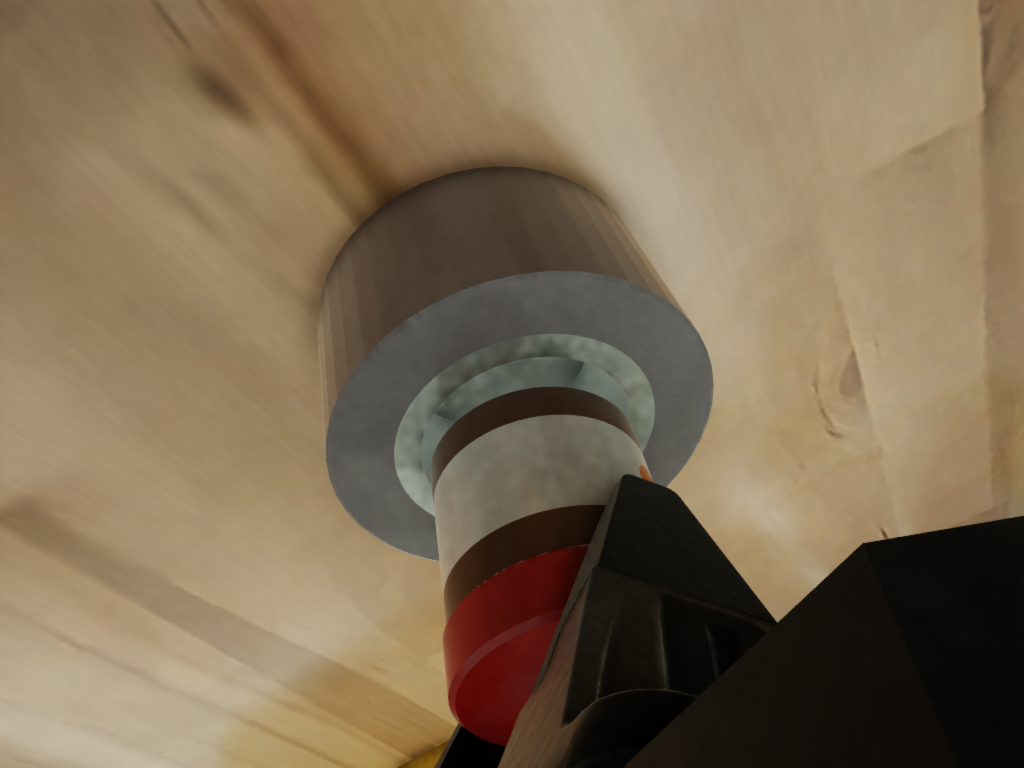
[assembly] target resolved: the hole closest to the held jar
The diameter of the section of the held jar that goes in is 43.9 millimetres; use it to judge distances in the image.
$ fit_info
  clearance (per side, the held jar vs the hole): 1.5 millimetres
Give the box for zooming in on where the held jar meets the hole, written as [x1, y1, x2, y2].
[330, 240, 750, 660]
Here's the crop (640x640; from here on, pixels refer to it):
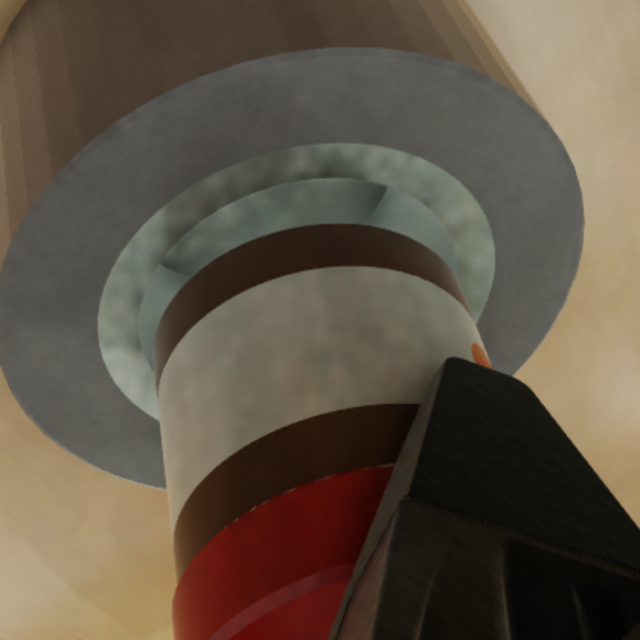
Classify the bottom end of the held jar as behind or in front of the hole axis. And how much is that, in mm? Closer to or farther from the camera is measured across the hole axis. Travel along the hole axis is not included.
In front, 0.5 mm
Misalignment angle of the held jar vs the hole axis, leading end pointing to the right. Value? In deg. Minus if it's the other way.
+4
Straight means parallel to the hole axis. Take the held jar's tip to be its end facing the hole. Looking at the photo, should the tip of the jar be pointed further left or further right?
It should be pointed further left.
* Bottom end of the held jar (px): (309, 333)
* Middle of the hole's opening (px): (301, 307)
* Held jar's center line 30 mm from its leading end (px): (352, 510)
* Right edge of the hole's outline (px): (456, 254)
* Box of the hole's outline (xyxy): [138, 178, 457, 417]
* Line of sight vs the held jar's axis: 48 degrees
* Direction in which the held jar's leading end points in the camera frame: [-0.16, -0.65, 0.74]
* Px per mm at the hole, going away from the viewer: 4.8
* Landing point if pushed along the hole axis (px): (299, 305)
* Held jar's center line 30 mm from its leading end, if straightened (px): (368, 507)
